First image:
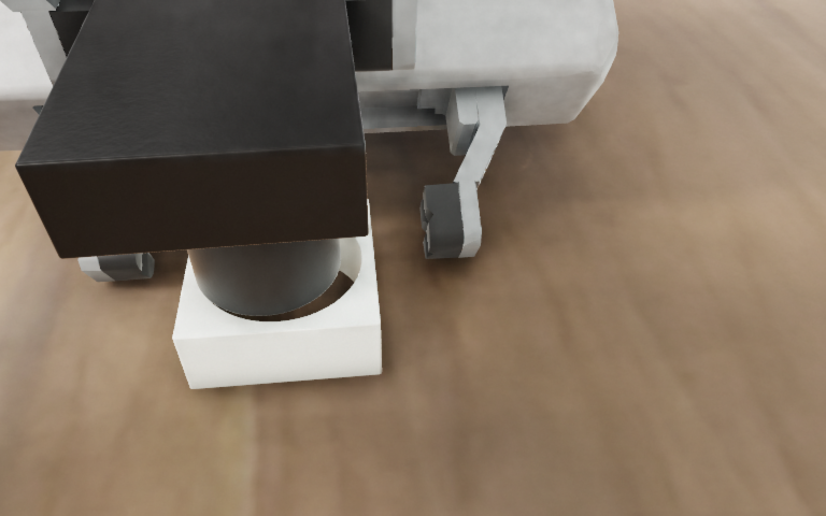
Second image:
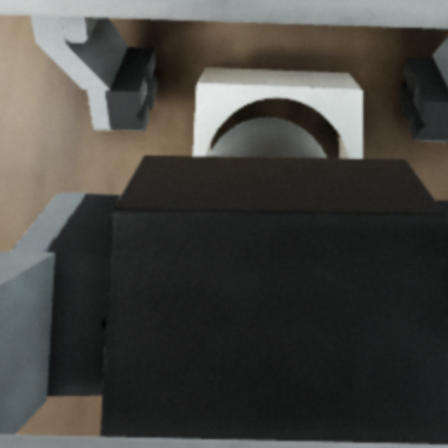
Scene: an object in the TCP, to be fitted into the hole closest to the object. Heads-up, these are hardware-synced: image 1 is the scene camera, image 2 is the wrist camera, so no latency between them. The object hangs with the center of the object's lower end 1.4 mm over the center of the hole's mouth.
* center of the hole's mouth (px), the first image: (281, 260)
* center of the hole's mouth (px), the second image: (277, 176)
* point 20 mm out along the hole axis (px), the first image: (270, 198)
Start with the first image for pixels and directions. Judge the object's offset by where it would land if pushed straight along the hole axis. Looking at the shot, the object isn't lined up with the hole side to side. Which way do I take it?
Right
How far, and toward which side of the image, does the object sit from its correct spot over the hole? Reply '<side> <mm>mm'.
left 3mm
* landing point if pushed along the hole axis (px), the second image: (267, 183)
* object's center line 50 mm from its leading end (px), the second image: (273, 343)
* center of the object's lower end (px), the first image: (269, 262)
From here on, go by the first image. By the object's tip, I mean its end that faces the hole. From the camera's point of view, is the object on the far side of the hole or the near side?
The near side
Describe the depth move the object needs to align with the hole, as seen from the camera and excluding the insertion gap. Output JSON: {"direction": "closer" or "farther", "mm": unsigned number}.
{"direction": "farther", "mm": 2}
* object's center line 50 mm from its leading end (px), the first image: (236, 84)
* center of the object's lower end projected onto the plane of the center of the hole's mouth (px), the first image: (269, 266)
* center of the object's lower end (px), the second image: (267, 186)
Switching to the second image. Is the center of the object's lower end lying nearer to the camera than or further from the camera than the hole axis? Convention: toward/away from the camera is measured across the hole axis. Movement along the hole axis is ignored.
further
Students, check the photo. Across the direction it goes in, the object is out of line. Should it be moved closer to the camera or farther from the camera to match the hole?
Closer
